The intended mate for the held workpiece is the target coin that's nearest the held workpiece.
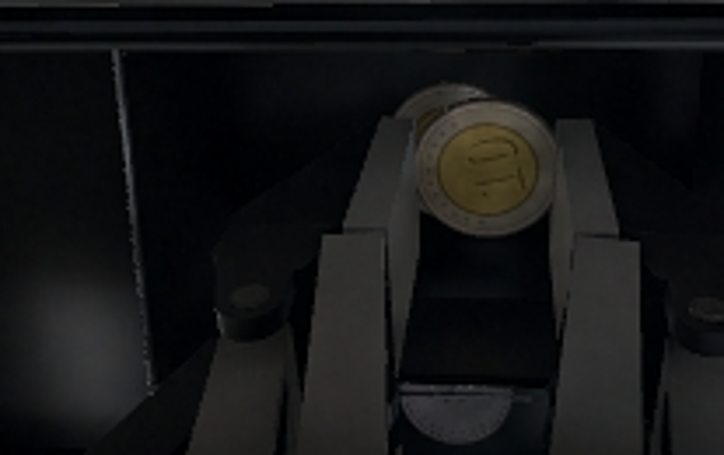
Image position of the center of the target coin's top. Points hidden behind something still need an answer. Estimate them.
(452, 152)
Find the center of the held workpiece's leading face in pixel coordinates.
(487, 166)
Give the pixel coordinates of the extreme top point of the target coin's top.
(452, 82)
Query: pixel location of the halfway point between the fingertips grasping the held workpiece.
(484, 187)
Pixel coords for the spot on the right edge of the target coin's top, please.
(522, 154)
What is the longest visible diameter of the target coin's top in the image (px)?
140 px
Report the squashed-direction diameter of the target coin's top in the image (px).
134 px
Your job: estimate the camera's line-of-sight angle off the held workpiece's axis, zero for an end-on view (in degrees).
25 degrees
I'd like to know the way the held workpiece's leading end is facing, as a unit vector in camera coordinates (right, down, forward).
[0.06, -0.42, 0.91]
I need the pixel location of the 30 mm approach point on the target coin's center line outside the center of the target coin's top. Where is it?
(438, 194)
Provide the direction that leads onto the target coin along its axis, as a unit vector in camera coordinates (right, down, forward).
[0.07, -0.23, 0.97]
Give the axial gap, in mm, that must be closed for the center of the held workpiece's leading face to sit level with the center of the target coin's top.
Hard to tell from nearly end-on: probably 3 to 19 mm. A look from the side would settle it.
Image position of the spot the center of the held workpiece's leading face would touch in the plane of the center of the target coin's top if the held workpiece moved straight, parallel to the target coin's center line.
(488, 155)
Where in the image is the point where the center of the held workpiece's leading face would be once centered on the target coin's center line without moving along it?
(448, 164)
